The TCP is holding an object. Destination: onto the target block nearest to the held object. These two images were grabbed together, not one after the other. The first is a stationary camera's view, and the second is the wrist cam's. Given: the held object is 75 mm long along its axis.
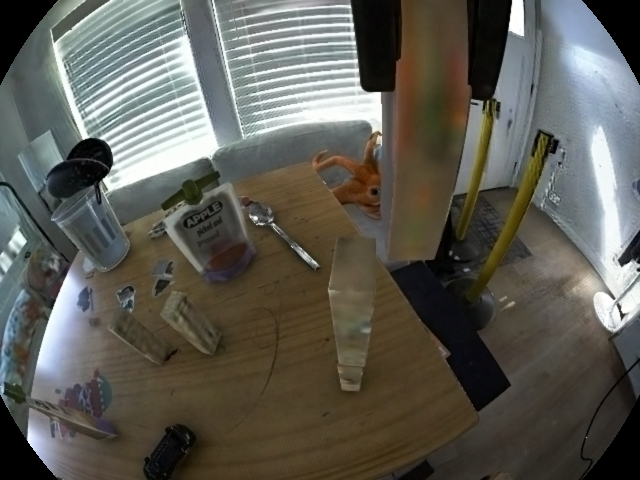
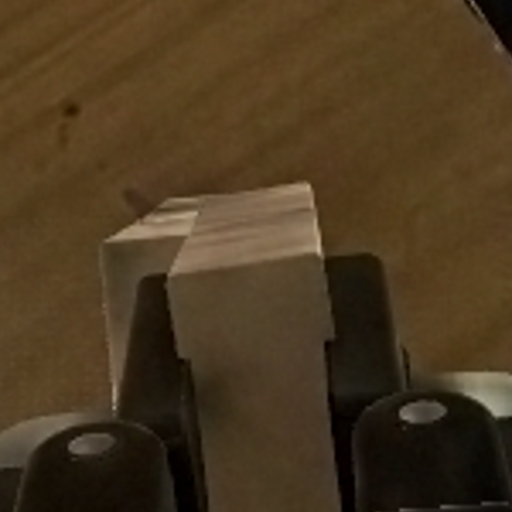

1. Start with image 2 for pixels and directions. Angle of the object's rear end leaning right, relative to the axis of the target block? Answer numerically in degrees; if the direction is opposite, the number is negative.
1

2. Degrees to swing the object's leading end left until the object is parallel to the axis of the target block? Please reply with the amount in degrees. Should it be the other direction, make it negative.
-1

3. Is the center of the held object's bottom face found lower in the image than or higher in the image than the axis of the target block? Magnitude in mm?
7 mm higher

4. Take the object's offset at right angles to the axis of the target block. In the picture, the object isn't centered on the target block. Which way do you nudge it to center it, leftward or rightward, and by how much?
Leftward, 16 mm

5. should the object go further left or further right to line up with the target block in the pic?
further left

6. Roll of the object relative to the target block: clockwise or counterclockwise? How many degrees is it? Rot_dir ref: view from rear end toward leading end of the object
3° counterclockwise

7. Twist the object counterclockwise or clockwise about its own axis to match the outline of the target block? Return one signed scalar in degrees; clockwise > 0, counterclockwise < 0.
3

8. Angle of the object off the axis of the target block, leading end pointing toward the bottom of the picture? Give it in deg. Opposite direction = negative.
-2

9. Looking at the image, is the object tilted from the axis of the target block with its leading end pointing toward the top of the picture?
yes

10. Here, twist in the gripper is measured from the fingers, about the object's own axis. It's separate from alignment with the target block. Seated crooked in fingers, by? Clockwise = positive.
-3°
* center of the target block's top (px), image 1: (354, 261)
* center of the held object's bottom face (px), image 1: (405, 231)
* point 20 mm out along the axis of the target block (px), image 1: (352, 214)
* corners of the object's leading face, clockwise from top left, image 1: (379, 208), (419, 208), (434, 260), (386, 261)
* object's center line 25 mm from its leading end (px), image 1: (414, 164)
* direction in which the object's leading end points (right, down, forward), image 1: [0.12, 0.70, 0.71]
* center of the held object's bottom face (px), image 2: (271, 280)
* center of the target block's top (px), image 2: (158, 326)
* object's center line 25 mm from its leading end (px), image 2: (271, 308)
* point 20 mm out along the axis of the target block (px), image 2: (146, 345)
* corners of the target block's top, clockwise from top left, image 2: (96, 242), (202, 231), (221, 412), (114, 422)
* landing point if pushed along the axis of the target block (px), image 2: (272, 274)
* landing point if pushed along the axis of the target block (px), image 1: (402, 250)

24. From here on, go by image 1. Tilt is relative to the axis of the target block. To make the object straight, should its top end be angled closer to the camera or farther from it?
It should be angled farther from the camera.

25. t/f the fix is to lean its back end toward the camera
false
